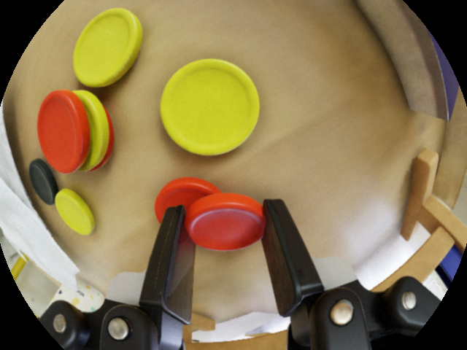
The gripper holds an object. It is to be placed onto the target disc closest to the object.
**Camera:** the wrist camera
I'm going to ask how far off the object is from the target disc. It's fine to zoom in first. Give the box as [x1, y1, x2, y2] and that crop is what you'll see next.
[110, 70, 390, 350]
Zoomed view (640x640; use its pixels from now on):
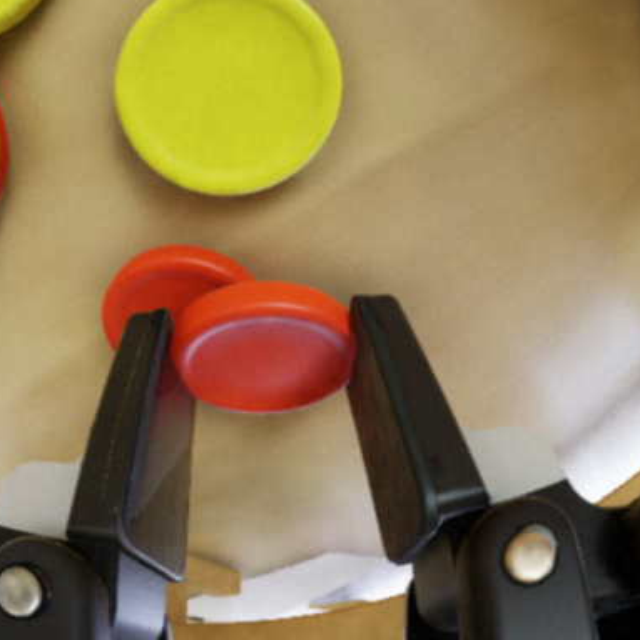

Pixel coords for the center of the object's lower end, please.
(264, 345)

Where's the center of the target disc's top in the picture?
(183, 335)

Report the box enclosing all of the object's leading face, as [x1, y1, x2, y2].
[171, 277, 355, 391]

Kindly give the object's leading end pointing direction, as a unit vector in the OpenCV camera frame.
[-0.07, -0.61, 0.79]

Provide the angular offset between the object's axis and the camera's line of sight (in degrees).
53°

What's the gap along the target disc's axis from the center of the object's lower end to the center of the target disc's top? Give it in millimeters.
3.1 mm

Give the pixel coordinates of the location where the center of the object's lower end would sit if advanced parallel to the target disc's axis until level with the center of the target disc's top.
(263, 333)

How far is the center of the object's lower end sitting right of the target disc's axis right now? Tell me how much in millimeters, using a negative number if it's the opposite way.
14.3

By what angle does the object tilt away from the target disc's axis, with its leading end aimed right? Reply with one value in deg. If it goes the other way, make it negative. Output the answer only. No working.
-2

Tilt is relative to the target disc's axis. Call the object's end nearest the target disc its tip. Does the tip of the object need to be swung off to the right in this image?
Yes.

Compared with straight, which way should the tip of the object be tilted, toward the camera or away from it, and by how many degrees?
Away from the camera, 11°

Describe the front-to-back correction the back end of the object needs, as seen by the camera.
Leaning toward the camera

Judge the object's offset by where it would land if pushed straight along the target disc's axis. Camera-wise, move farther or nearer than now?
Farther

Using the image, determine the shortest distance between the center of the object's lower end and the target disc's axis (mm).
14.5 mm
